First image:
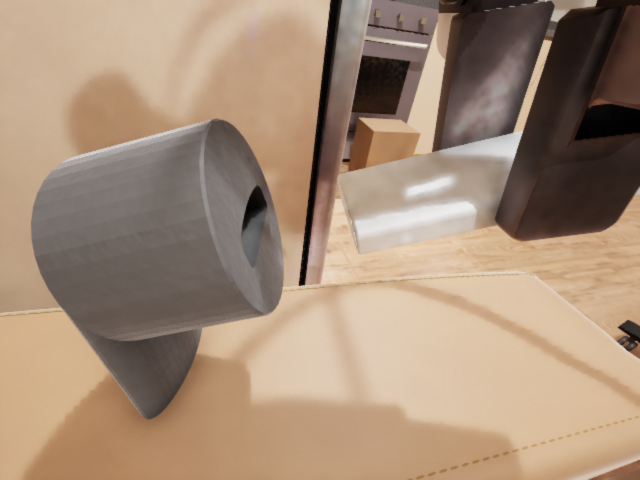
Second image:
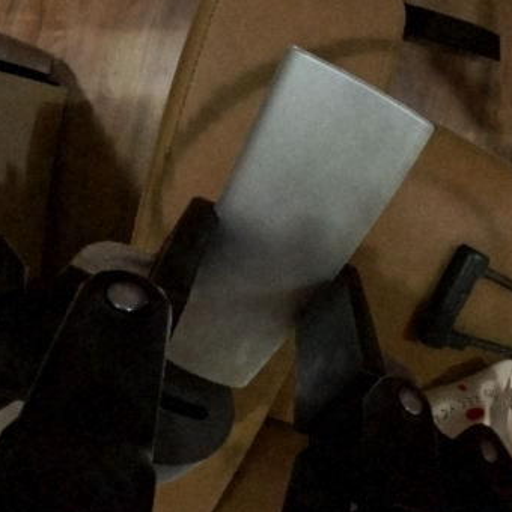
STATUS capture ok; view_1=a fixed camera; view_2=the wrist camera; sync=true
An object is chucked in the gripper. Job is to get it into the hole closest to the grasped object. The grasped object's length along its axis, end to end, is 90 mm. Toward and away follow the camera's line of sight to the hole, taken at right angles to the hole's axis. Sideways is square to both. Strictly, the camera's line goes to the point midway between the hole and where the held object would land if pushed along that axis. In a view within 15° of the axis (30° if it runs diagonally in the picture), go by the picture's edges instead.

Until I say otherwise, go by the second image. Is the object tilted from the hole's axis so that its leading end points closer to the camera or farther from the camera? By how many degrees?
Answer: closer, 0.6°

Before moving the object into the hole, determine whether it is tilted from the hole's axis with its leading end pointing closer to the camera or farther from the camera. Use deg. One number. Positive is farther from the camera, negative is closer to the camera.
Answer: -0.6

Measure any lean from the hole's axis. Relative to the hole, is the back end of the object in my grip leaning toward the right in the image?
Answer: No

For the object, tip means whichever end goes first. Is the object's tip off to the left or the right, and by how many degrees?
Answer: The right, 2.0°

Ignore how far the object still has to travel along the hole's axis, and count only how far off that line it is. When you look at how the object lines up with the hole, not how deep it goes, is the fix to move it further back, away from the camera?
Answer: No

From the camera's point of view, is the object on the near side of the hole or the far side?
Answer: The far side.

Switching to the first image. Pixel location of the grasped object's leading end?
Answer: (345, 206)

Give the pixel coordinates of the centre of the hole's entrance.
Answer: (255, 218)

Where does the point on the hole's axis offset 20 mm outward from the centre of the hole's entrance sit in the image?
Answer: (324, 202)

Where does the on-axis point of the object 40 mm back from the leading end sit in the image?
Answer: (496, 172)

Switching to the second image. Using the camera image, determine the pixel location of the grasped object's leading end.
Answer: (200, 364)

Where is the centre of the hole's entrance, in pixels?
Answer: (169, 396)

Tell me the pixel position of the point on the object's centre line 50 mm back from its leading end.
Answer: (274, 246)

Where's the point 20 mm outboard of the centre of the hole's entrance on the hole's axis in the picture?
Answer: (187, 371)

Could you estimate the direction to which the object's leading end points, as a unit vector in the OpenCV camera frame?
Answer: [-0.35, 0.75, 0.56]

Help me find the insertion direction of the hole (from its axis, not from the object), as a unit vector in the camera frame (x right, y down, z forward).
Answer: [-0.38, 0.73, 0.58]

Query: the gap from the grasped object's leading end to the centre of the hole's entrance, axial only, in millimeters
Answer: 25.2 mm

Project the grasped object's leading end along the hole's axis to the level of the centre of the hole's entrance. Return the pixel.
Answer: (176, 396)

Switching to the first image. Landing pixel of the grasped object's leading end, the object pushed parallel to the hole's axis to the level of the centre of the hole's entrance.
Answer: (255, 226)

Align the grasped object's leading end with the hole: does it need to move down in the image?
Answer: no
